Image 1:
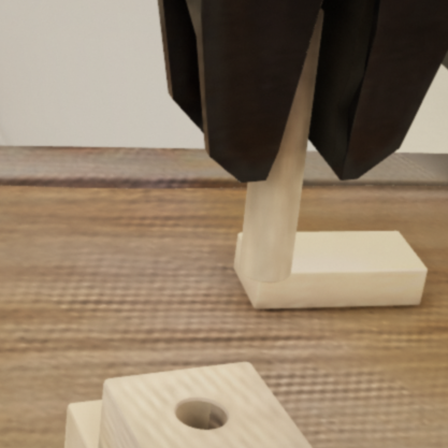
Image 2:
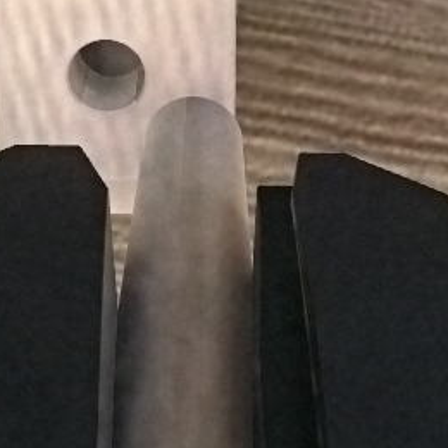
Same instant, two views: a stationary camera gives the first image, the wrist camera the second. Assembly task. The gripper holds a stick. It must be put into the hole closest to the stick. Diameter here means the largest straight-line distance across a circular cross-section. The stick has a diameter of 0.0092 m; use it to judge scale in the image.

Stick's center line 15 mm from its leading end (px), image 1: x=273, y=194
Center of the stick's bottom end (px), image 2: x=193, y=140
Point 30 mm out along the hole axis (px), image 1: x=220, y=267
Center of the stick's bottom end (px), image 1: x=264, y=270
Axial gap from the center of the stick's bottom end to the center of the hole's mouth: 26.2 mm
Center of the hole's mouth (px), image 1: x=201, y=411
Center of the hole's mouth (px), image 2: x=106, y=78
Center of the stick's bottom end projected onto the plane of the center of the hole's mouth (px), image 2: x=191, y=48
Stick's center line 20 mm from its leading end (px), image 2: x=189, y=251
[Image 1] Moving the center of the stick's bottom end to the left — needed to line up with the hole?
Yes
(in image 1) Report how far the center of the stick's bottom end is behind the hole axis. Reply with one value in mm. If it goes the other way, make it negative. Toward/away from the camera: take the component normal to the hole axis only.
8.1
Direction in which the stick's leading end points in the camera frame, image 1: [-0.04, 0.89, 0.46]
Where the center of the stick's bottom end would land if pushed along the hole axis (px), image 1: x=246, y=393
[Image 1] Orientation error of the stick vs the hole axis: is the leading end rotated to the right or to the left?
Right
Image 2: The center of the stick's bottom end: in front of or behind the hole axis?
In front
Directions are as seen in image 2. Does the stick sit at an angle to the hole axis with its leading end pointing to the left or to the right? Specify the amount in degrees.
2° right
